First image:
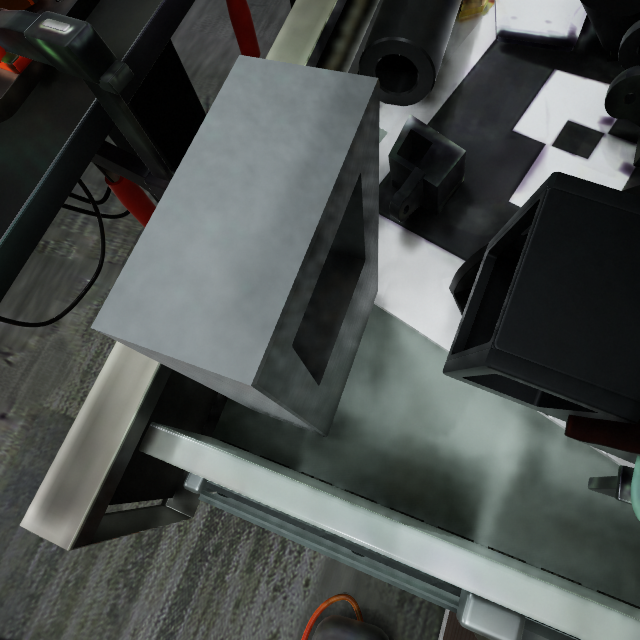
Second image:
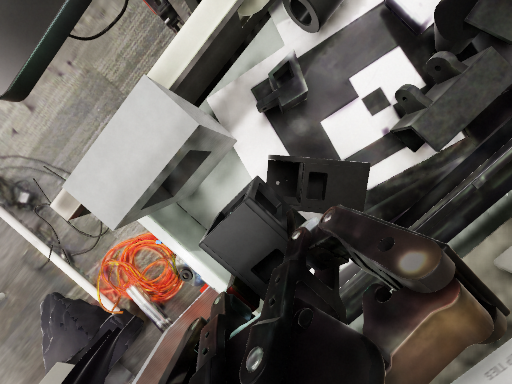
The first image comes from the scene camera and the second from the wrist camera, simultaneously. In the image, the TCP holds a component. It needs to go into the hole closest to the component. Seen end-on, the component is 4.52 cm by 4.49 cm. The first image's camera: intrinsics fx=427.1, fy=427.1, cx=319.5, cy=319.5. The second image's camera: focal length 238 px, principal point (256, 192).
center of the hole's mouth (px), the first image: (337, 292)
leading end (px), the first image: (487, 289)
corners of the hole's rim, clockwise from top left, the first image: (361, 170), (365, 260), (319, 386), (291, 345)
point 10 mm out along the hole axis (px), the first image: (370, 302)
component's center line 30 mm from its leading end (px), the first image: (605, 331)
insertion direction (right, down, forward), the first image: [-0.93, -0.29, 0.23]
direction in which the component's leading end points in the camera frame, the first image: [-0.92, -0.36, 0.13]
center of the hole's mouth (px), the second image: (180, 177)
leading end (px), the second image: (230, 206)
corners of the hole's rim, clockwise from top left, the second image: (189, 149), (212, 151), (173, 196), (140, 210)
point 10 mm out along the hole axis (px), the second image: (191, 187)
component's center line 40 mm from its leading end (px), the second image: (273, 246)
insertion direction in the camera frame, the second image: [-0.74, -0.67, -0.04]
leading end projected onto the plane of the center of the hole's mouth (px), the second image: (185, 166)
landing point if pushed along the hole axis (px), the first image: (347, 251)
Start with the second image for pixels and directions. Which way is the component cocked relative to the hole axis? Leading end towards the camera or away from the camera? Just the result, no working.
towards
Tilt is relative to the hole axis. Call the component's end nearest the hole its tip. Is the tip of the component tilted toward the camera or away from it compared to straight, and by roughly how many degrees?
Toward the camera, 7°
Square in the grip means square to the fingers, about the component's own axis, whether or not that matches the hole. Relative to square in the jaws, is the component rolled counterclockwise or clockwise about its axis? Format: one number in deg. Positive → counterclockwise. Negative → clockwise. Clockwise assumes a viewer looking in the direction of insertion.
1
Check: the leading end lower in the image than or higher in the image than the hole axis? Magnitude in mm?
higher, 7.4 mm
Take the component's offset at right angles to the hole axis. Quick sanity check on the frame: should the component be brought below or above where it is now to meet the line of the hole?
Below
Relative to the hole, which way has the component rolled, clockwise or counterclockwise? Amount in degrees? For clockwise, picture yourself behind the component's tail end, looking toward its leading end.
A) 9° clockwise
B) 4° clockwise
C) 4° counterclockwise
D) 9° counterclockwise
D
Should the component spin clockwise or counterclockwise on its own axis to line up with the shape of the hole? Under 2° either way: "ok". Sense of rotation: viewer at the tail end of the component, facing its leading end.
clockwise
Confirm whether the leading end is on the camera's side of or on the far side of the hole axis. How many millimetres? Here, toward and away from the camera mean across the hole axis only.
camera's side, 9.5 mm
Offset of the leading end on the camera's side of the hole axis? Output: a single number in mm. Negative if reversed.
9.5
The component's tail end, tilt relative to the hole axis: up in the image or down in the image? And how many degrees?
0°
